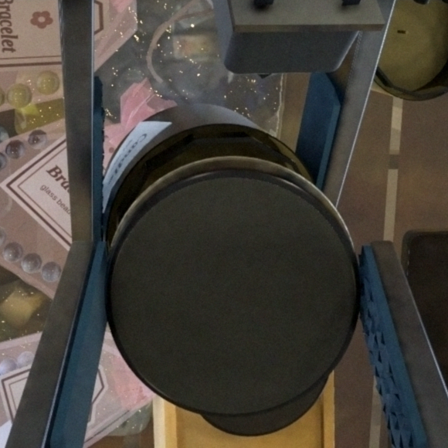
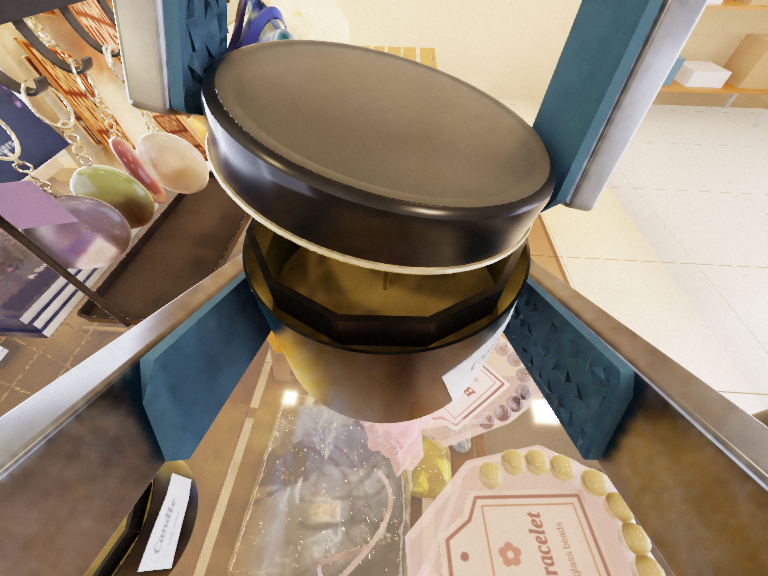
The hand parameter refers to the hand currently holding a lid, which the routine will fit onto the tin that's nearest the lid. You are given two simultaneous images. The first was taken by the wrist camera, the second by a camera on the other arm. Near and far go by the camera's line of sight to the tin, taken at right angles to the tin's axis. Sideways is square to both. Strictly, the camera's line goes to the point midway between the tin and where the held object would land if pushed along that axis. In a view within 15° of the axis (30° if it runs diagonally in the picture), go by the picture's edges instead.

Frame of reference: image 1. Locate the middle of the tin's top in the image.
(222, 238)
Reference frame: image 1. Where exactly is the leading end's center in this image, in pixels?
(232, 279)
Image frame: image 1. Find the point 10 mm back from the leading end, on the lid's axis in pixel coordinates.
(233, 296)
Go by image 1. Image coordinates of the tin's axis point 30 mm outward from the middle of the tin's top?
(251, 284)
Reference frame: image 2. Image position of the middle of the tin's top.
(386, 212)
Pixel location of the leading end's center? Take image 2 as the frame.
(384, 155)
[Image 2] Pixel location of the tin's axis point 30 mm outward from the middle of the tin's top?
(389, 40)
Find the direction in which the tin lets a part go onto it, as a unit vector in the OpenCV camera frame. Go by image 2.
[-0.01, 0.64, 0.77]
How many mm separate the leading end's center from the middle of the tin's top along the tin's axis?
8.6 mm
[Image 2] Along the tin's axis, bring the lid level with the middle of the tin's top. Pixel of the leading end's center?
(384, 191)
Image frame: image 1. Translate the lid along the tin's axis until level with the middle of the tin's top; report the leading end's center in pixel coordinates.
(224, 266)
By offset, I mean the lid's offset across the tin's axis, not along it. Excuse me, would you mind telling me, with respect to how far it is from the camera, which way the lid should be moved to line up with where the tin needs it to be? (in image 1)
Nearer the camera
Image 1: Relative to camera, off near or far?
Far
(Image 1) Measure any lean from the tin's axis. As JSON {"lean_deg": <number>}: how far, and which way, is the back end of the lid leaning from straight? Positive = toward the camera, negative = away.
{"lean_deg": 6.5}
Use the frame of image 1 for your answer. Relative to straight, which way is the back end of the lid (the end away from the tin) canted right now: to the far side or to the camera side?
Camera side
